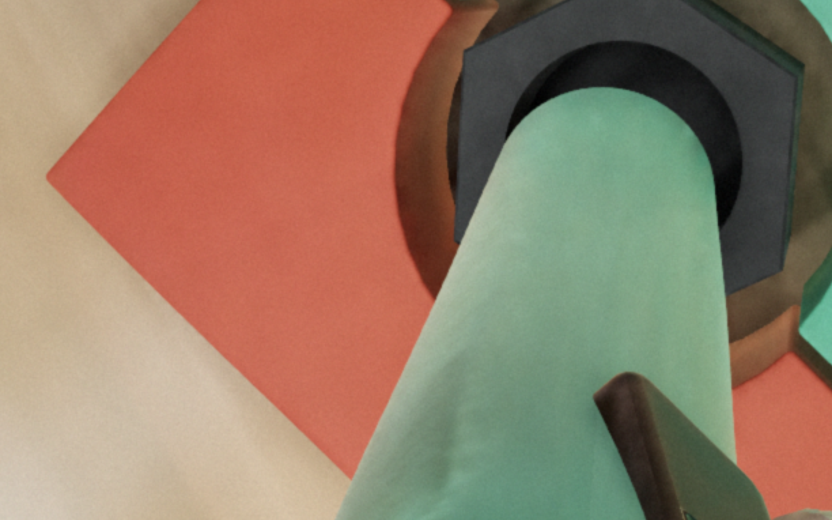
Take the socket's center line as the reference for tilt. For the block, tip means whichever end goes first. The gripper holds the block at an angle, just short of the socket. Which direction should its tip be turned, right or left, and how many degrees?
Right, 6 degrees
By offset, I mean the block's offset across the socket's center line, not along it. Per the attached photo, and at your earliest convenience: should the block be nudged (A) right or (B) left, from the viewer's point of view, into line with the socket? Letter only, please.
A
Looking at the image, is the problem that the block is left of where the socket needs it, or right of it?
It's left of it.
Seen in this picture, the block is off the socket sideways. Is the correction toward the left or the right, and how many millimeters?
Toward the right, 2.1 mm
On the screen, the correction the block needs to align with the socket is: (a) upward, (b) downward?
(a) upward
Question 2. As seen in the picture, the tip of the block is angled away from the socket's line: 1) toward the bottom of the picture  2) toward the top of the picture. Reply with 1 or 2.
2
